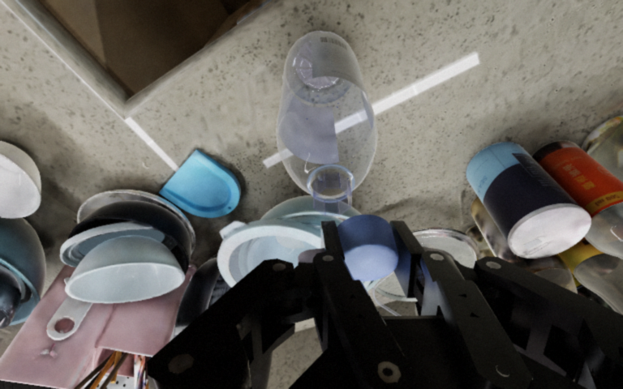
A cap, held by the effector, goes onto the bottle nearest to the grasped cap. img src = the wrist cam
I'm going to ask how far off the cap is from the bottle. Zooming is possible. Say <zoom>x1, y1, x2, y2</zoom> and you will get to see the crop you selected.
<zoom>300, 150, 440, 290</zoom>
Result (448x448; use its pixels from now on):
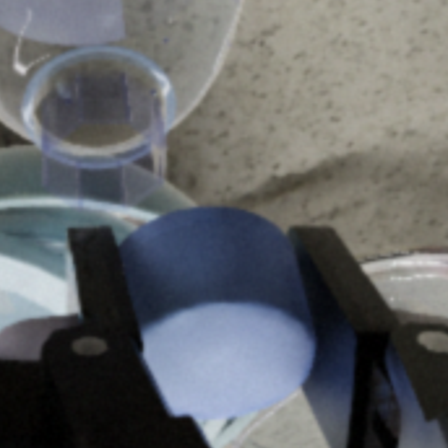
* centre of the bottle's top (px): (103, 166)
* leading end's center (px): (201, 272)
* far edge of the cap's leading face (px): (206, 330)
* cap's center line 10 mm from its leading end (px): (209, 320)
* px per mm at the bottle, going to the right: 5.4
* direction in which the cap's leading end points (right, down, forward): [-0.01, -0.65, 0.76]

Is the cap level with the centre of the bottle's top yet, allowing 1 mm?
no
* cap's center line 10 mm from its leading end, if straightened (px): (209, 319)

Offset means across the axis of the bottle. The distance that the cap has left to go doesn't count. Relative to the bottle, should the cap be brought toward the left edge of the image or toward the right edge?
It should be brought toward the left edge.

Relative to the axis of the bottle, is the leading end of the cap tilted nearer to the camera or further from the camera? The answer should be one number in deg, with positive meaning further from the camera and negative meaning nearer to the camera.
-1.2

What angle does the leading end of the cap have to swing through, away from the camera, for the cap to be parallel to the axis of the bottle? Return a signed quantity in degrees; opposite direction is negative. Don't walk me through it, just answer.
+1.2

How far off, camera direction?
2 mm too close to the camera.
